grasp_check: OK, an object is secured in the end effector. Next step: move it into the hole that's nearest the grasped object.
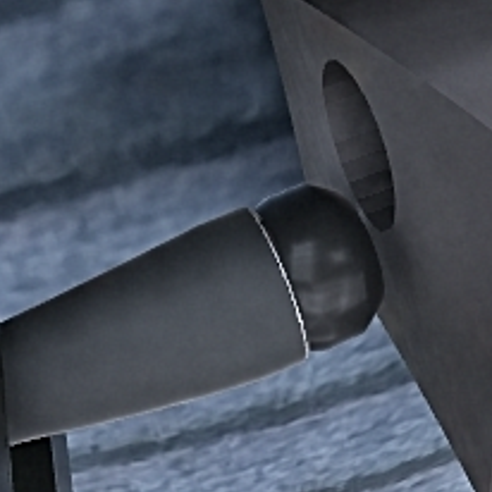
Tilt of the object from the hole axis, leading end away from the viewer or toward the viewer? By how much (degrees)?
Away, 3°
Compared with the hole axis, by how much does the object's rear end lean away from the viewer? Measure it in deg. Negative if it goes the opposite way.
-3
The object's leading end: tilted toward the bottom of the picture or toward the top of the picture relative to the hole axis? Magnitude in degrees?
Up, 4°
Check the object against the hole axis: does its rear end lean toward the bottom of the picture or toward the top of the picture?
Down
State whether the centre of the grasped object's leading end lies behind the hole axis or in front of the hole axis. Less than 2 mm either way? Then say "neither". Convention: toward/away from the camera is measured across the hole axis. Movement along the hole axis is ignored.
neither
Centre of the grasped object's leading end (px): [366, 242]
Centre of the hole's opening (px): [357, 146]
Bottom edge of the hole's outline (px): [385, 233]
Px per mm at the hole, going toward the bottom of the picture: 7.7
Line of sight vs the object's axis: 74°
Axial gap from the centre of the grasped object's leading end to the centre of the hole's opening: 3.2 mm
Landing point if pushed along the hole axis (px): [388, 234]
